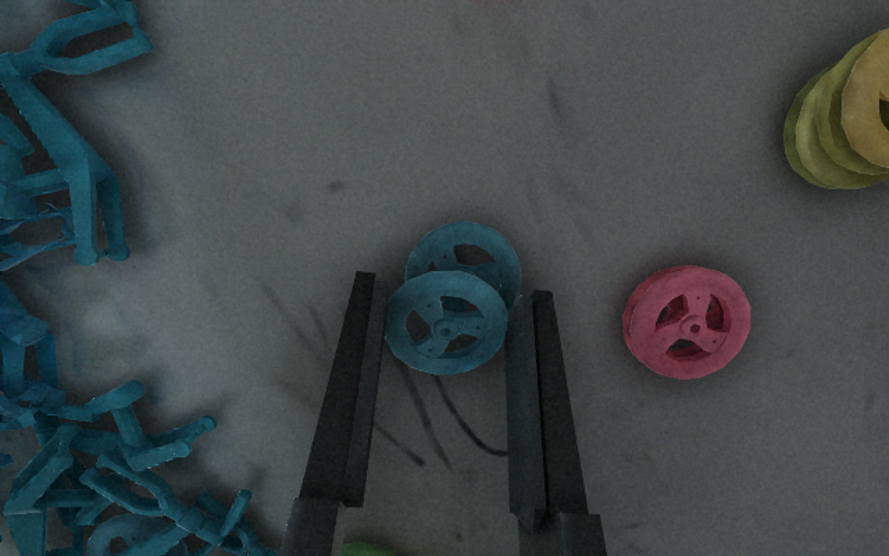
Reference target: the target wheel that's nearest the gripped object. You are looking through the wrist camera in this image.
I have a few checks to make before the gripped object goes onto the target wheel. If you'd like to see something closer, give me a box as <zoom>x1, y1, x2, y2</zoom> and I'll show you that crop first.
<zoom>310, 100, 600, 390</zoom>
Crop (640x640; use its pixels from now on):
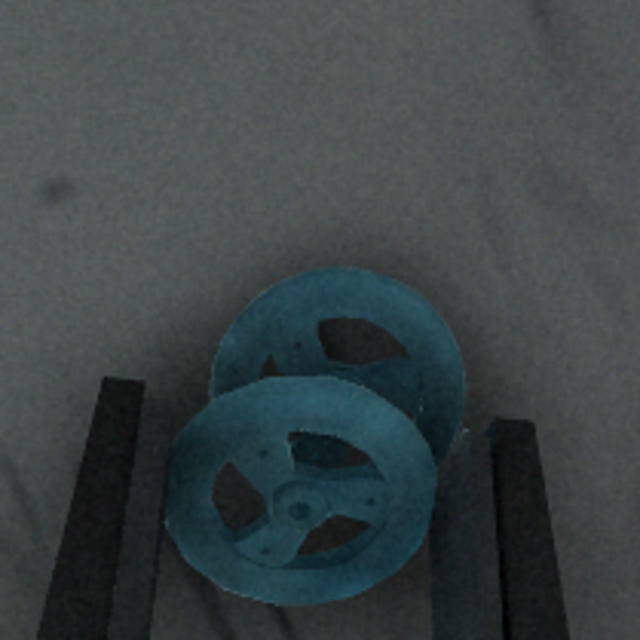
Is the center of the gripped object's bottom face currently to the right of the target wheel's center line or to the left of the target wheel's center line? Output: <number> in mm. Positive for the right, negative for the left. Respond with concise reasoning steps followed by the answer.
Leading end at (298,483), target wheel at (340,401)
Gap along the axis ≈ 6.6 mm
Pushed straight on, it lands at (297,463)
Its miss has a component of 48.8 px to the left
Scale that way ≈ 8.44 px/mm
Offset = 48.8 / 8.44 = 5.8 mm
Answer: -5.8
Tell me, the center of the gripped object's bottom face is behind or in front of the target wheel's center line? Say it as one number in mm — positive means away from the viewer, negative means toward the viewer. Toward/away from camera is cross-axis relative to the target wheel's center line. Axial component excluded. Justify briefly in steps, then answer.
Leading end at (298,483), target wheel at (340,401)
Gap along the axis ≈ 6.6 mm
Pushed straight on, it lands at (297,463)
Its miss has a component of 58.0 px away from the viewer
Scale that way ≈ 8.06 px/mm
Offset = 58.0 / 8.06 = 7.2 mm
Answer: 7.2
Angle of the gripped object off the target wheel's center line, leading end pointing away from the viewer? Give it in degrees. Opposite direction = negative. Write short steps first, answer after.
Leading end at (298,483)
10 mm back along its center line: (301,542)
If it were straight, that would be at (299,517)
The difference has a component of 26.8 px away from the viewer
At about 9.0 px/mm, that's 26.8 / 9.0 = 3.0 mm
Its back end leans asin(3.0 / 10) = 17° that way, so its leading end points toward the viewer
Answer: -17
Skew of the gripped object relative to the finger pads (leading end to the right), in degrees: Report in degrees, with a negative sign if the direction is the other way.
0
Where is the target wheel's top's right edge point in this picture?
(467,387)
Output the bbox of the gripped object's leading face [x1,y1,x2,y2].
[165, 369, 430, 581]
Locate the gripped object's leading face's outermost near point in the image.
(283,368)
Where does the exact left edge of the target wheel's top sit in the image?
(213,414)
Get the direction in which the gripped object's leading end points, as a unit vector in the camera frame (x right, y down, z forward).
[-0.03, -0.53, 0.85]
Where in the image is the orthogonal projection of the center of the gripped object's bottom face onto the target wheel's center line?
(343,416)
